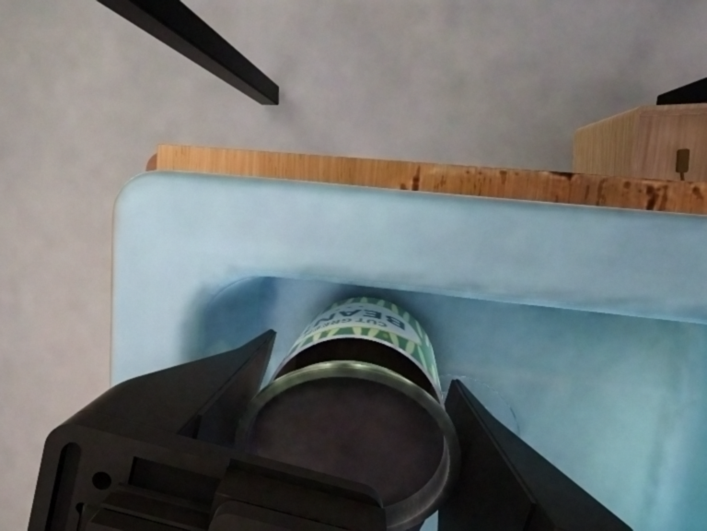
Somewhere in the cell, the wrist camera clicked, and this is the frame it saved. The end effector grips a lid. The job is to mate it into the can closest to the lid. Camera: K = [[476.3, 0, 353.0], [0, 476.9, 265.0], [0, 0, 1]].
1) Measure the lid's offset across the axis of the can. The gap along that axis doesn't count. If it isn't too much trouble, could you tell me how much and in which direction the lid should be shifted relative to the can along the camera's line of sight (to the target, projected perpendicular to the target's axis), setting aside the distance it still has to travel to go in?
1.1 mm away from the camera

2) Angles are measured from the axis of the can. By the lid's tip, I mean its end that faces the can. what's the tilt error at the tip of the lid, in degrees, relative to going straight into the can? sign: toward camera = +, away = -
+14°

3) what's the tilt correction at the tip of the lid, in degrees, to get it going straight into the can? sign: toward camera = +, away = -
-14°

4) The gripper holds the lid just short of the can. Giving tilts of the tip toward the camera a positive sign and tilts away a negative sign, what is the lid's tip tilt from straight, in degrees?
+14°

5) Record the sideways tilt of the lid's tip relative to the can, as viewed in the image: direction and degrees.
Left, 4°

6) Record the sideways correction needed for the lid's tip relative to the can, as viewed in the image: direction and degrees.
Right, 4°
